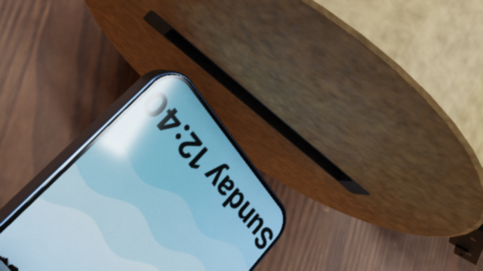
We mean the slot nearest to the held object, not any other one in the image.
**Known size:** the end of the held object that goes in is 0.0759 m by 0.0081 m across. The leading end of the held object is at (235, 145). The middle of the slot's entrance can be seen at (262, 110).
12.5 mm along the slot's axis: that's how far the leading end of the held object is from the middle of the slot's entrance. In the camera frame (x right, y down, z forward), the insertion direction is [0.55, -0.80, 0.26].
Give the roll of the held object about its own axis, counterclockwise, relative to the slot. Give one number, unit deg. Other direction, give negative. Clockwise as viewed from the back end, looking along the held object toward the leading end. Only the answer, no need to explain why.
-17
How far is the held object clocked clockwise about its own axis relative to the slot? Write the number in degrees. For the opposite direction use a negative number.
17
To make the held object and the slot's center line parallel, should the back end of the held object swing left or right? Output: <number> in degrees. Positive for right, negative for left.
8
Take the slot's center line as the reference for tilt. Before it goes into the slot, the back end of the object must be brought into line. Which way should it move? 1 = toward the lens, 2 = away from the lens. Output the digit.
2
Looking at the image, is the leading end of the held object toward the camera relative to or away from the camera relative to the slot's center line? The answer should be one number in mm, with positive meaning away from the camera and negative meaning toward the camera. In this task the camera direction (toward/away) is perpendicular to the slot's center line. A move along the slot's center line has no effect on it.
7.7
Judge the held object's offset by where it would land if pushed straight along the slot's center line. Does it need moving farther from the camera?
No.
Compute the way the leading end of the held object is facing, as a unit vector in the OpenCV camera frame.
[0.65, -0.69, 0.32]
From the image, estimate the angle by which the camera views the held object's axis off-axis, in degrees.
73 degrees
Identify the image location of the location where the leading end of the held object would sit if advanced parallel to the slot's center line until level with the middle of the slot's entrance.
(255, 115)
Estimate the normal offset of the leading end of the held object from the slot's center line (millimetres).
7.8 mm
